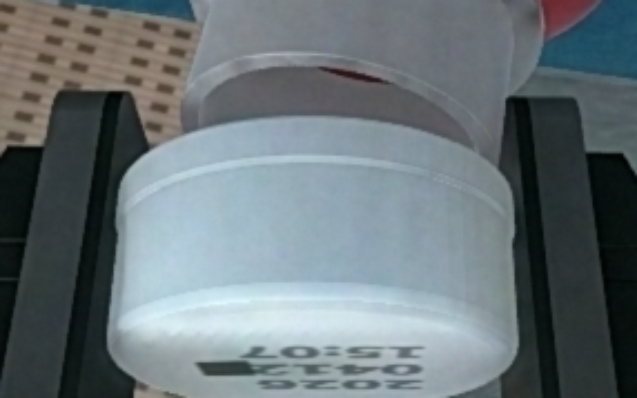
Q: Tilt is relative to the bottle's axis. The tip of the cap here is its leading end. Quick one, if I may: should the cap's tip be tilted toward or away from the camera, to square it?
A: Away

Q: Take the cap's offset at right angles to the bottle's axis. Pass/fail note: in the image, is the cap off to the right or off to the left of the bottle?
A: Off to the left

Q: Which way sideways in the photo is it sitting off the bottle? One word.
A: left

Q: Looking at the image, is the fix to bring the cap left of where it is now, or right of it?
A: The fix is to bring it right.

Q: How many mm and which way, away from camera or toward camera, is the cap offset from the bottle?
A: 1.7 mm away from the camera.

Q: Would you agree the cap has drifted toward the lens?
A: No

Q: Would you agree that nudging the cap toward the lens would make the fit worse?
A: No

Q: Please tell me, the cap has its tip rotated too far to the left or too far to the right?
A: Too far to the left.

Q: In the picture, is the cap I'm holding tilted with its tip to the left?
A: Yes
